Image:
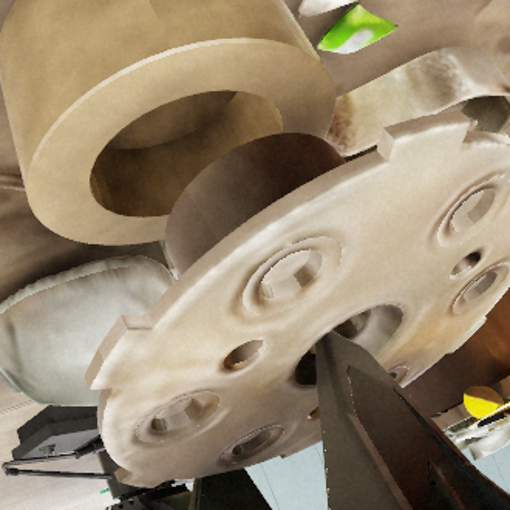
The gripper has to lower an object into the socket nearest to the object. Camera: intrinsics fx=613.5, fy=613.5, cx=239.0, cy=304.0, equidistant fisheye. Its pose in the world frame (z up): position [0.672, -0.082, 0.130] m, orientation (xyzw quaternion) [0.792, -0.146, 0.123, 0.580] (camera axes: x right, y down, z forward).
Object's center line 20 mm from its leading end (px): [297, 269]
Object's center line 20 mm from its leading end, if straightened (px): [289, 282]
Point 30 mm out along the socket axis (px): [230, 260]

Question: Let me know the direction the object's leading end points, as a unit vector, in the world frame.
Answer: [-0.12, -0.21, -0.97]

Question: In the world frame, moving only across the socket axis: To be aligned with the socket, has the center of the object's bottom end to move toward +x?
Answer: No
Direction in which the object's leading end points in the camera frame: [-0.44, -0.75, 0.49]
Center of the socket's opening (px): [188, 160]
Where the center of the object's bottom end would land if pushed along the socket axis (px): [226, 143]

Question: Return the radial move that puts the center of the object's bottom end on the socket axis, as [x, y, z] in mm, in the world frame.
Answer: [-10.5, -1.2, 0.0]

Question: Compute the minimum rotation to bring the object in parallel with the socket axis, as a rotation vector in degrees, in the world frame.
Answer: [12, -7, 0]
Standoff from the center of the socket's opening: 20.9 mm
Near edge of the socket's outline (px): [160, 105]

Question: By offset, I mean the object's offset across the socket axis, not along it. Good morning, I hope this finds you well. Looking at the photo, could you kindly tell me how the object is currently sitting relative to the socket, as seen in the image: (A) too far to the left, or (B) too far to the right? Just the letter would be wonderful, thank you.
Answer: B

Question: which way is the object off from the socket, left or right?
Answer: right
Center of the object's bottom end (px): [256, 210]

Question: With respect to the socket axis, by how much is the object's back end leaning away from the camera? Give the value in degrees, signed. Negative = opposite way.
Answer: -12

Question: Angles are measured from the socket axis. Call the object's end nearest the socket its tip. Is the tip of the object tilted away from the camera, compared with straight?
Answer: Yes
